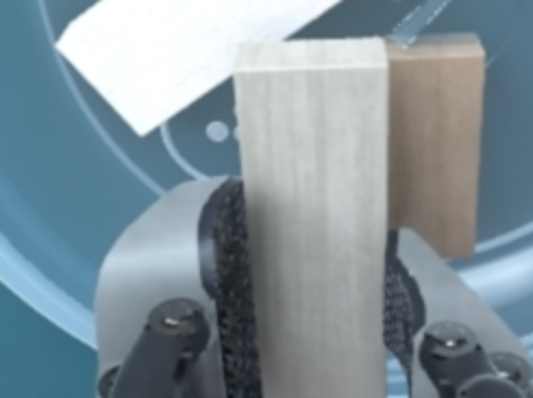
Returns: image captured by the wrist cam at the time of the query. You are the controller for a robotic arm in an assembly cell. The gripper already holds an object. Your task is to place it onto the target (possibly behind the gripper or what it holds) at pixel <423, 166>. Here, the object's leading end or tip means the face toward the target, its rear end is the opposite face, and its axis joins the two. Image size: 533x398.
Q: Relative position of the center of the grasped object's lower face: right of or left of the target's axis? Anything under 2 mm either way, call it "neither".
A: left
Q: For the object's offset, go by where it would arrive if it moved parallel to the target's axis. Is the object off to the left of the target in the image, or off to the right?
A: It's off to the left.
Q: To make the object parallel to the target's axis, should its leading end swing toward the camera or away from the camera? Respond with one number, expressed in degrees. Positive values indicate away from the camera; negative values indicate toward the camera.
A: -1
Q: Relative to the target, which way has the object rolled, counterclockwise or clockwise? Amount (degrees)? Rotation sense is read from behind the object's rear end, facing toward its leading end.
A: 1 deg clockwise
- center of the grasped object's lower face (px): (318, 222)
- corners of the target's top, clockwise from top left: (362, 57), (488, 52), (475, 259), (366, 265)
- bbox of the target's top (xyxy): [362, 52, 488, 265]
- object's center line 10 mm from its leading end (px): (318, 247)
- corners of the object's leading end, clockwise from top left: (238, 41), (383, 36), (382, 367), (266, 372)
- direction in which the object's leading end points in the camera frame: [-0.03, -0.49, 0.87]
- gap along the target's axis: 21.2 mm
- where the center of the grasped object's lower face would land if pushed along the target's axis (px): (317, 175)
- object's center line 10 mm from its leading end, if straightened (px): (319, 248)
